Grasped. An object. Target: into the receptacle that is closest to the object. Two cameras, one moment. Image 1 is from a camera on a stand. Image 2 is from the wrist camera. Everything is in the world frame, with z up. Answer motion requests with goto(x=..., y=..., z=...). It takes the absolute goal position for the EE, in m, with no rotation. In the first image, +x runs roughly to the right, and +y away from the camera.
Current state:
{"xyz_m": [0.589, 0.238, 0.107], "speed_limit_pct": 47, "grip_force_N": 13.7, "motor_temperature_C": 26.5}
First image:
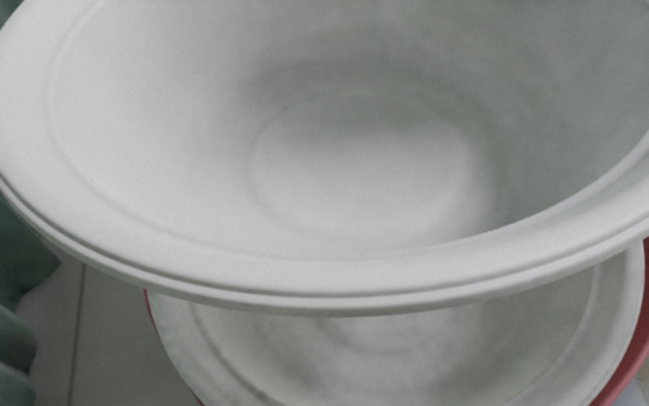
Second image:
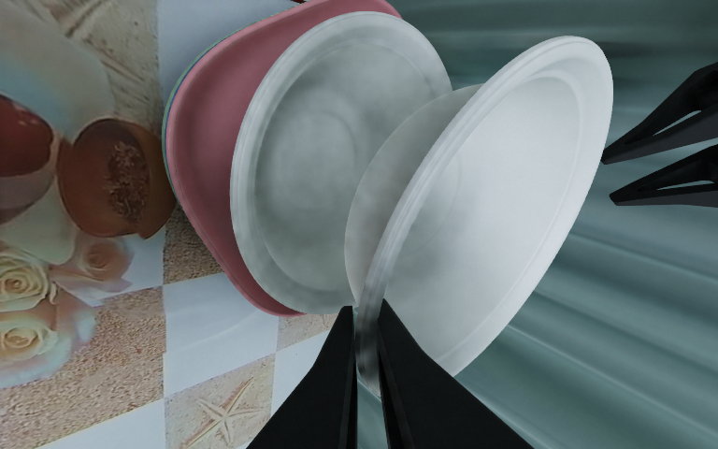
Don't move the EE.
goto(x=0.589, y=0.238, z=0.107)
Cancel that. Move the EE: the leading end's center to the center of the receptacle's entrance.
goto(x=0.595, y=0.236, z=0.085)
